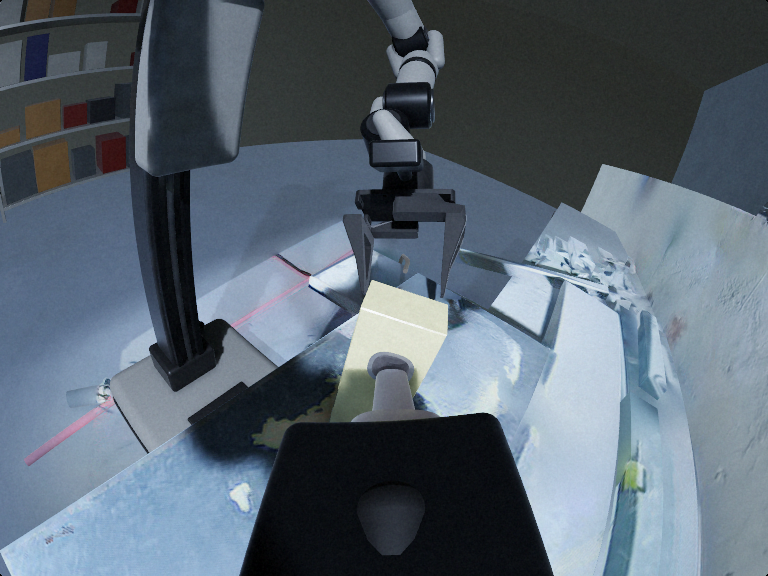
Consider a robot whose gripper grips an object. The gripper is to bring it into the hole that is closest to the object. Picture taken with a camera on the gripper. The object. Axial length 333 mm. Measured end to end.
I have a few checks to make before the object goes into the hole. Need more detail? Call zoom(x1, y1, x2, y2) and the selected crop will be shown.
zoom(340, 310, 440, 410)
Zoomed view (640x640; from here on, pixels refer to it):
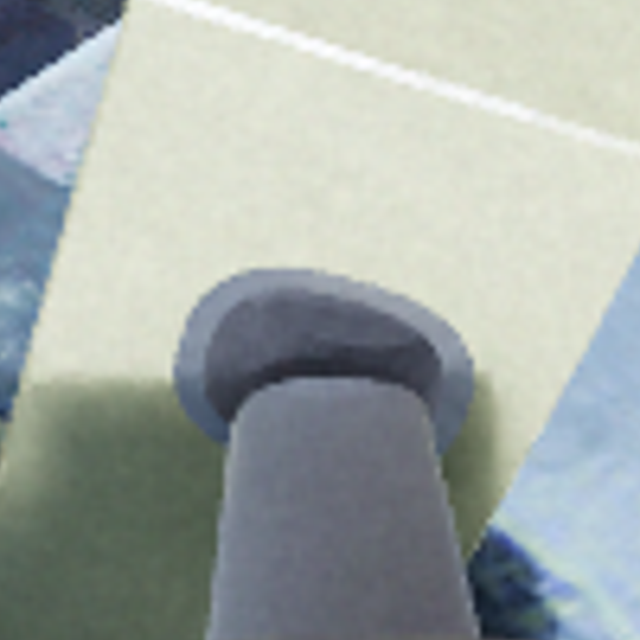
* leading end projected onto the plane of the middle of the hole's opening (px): (342, 361)
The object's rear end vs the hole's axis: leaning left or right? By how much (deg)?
right, 14 degrees
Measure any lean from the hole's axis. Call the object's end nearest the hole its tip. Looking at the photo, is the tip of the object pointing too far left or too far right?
It's pointing too far left.
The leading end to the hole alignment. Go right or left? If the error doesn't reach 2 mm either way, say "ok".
ok
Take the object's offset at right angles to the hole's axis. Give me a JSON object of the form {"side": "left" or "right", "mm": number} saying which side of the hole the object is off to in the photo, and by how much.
{"side": "right", "mm": 1}
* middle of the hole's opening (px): (322, 380)
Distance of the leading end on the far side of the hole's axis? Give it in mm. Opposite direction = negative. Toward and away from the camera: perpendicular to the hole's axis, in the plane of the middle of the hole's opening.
-3
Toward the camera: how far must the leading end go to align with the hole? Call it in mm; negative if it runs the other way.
-3
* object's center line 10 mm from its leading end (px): (334, 531)
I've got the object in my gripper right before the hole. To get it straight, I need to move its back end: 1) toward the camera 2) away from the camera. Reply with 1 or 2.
1
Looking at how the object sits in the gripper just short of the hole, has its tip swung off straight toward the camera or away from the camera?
Its tip has swung 12° toward the camera.
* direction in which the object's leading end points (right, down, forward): [-0.04, -0.71, 0.71]
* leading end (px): (328, 426)
